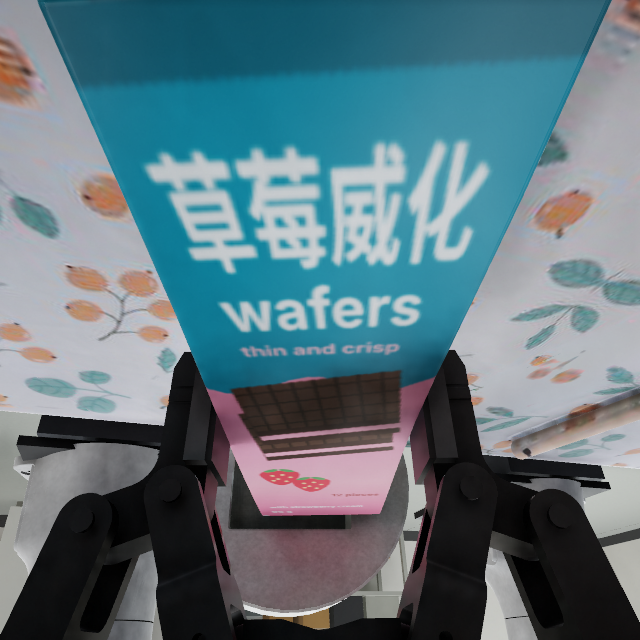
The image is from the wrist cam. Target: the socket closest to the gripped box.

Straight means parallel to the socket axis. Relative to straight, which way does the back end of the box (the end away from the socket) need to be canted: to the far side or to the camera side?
Far side

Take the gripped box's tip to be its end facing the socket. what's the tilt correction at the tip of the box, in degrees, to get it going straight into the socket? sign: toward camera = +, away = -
+3°

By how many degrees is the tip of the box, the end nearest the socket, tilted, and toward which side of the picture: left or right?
7° to the right

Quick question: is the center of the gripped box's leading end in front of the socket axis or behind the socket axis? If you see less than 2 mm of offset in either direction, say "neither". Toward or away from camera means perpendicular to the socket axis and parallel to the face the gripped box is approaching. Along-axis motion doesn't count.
Behind

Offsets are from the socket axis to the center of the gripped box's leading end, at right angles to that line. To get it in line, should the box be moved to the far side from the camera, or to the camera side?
To the camera side, 8 mm.
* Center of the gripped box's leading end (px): [321, 464]
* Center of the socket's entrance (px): [291, 475]
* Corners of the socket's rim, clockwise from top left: [236, 424], [347, 427], [352, 530], [227, 529]
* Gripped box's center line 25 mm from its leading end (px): [321, 446]
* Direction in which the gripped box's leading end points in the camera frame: [0.00, 0.54, 0.84]
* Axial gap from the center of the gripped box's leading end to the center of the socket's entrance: 5 mm
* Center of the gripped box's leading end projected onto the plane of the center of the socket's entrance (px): [319, 467]
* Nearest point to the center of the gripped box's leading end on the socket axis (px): [292, 471]
